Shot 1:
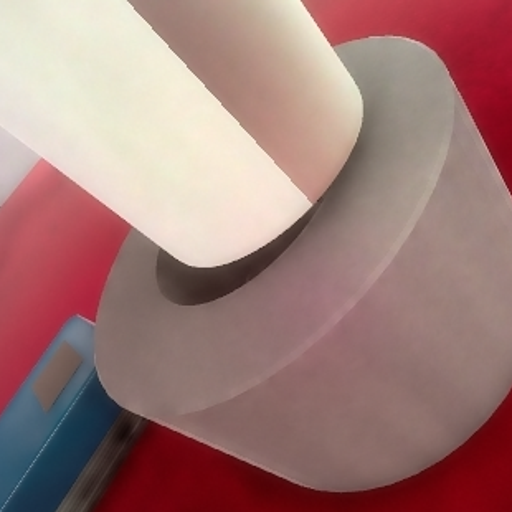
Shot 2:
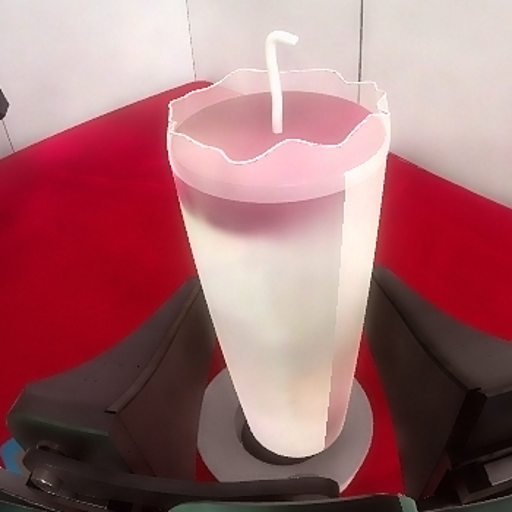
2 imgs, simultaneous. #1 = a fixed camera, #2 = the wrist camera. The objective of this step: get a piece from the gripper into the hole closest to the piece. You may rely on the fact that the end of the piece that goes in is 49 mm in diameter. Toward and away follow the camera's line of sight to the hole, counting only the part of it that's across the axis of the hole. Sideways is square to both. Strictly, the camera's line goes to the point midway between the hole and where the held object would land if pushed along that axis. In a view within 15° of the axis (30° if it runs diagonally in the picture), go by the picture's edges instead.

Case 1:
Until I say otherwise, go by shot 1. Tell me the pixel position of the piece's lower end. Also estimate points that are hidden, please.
[262, 172]

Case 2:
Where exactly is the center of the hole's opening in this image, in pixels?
[239, 200]

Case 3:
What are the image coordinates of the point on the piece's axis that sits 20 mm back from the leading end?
[188, 94]

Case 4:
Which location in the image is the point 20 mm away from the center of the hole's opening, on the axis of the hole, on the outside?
[163, 129]

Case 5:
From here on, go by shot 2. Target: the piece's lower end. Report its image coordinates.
[296, 414]

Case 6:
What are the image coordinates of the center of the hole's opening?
[283, 420]

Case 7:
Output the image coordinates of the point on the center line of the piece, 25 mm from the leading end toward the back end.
[294, 395]

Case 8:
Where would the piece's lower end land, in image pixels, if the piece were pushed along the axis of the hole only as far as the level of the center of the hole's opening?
[296, 415]

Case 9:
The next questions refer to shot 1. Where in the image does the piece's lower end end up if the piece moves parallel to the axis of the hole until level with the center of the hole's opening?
[265, 175]

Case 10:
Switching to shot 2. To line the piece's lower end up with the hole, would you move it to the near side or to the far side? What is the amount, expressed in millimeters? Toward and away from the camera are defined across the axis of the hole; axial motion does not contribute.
2 mm to the near side

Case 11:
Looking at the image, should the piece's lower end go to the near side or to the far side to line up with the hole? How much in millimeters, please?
2 mm to the near side

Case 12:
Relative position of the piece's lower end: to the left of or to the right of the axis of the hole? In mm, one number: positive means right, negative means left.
7

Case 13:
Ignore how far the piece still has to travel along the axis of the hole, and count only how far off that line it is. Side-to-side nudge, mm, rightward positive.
-7 mm

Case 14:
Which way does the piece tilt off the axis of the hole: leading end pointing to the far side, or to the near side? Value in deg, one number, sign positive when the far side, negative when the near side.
-2

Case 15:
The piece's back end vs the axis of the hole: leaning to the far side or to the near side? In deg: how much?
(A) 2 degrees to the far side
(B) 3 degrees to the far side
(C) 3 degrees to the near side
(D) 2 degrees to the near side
A
